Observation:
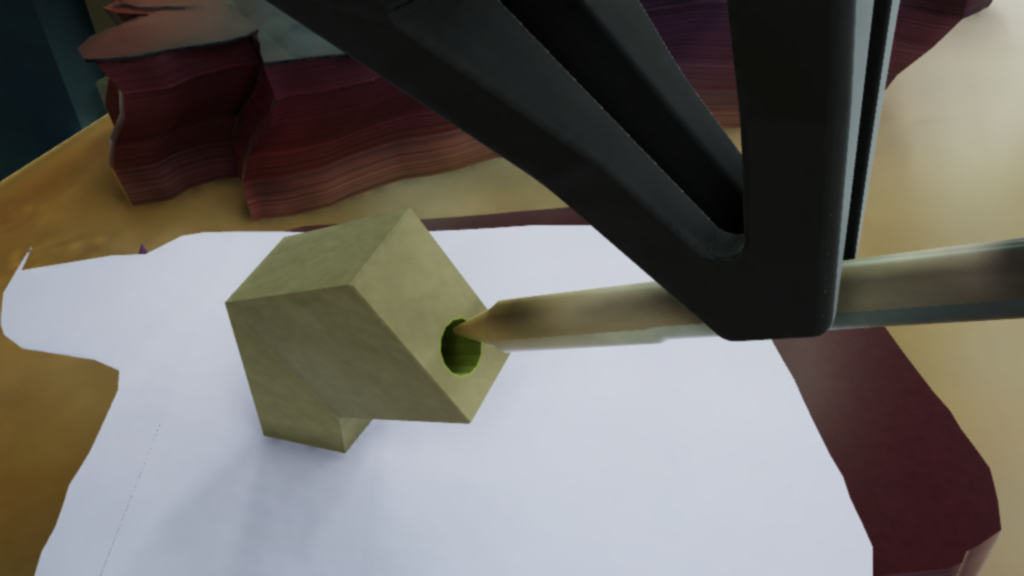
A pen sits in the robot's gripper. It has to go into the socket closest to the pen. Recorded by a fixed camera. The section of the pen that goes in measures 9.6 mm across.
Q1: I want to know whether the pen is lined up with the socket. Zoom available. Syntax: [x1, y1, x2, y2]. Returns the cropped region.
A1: [380, 210, 580, 410]
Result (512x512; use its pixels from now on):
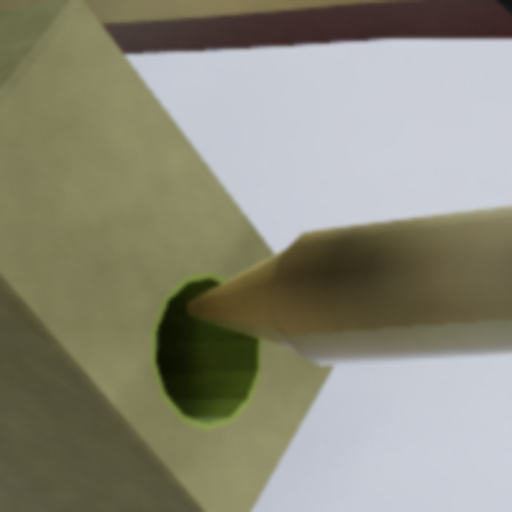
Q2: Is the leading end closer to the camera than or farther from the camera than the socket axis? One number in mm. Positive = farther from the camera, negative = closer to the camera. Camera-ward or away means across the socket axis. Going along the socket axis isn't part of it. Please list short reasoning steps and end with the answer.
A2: Leading end at [192, 308], socket at [208, 350]
Gap along the axis ≈ 0.7 mm
Pushed straight in, it lands at [185, 309]
Its miss has a component of 20.8 px closer to the camera
Scale that way ≈ 9.54 px/mm
Offset = 20.8 / 9.54 = 2.2 mm
=> -2.2
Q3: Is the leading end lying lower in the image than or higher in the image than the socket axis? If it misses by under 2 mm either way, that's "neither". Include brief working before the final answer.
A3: Leading end at [192, 308], socket at [208, 350]
Gap along the axis ≈ 0.7 mm
Pushed straight in, it lands at [185, 309]
Its miss has a component of 42.6 px up in the image
Scale that way ≈ 13.3 px/mm
Offset = 42.6 / 13.3 = 3.2 mm
=> Higher
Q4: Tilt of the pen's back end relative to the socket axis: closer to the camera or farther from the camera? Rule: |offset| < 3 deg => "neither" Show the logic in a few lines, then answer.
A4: If it were straight, the pen would be seen about 44° from end-on
It's seen about 43° from end-on
Its back end leans 44 - 43 = 1° closer to the camera, so its leading end points farther from the camera
=> neither
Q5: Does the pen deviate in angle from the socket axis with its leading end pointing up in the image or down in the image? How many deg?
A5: Down, 1 deg
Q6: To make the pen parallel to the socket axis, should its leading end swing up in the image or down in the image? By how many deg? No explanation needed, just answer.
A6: Up, 1 deg
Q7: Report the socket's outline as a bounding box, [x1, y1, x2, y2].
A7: [156, 279, 258, 422]
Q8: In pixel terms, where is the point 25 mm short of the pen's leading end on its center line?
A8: [452, 284]
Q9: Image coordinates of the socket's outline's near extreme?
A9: [155, 354]
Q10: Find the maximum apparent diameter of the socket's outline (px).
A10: 143 px
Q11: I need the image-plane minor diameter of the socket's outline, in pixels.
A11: 102 px
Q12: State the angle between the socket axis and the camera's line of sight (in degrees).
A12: 45 deg
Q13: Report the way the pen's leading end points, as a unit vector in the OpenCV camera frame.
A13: [-0.74, 0.10, 0.67]
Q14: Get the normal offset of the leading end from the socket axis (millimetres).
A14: 3.9 mm
